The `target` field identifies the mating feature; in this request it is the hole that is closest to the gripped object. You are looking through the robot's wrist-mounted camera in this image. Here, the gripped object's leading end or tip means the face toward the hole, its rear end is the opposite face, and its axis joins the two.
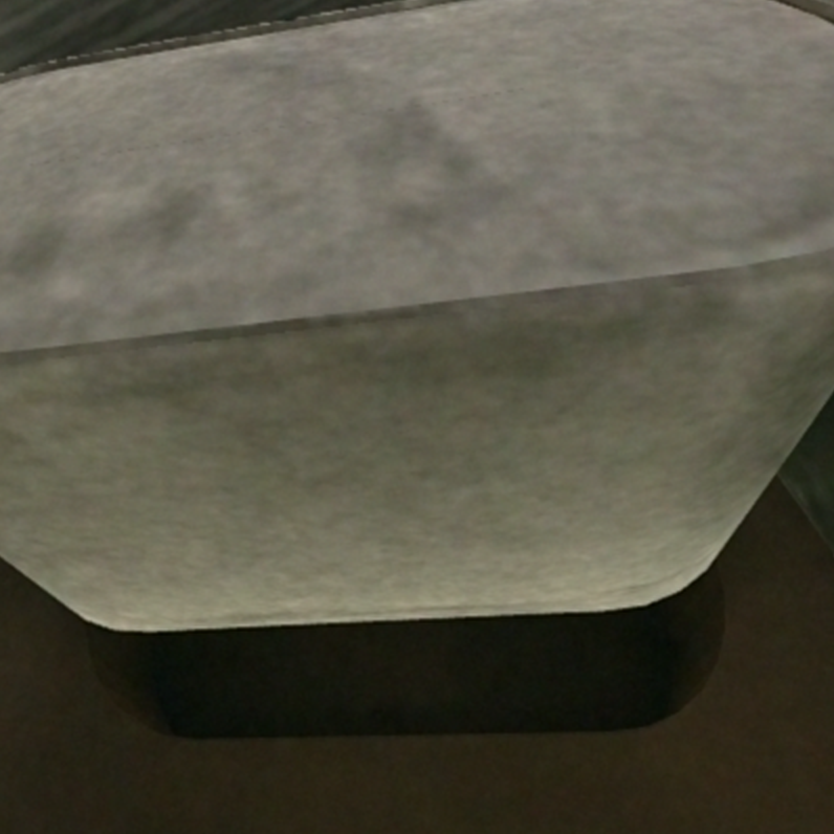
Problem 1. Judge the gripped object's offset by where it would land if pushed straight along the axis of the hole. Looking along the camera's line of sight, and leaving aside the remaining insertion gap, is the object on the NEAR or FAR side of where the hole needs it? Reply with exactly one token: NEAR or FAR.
FAR

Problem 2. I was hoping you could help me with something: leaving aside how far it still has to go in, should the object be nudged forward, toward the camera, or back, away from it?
forward

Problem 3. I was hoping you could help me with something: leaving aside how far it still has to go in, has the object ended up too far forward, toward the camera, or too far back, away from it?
back
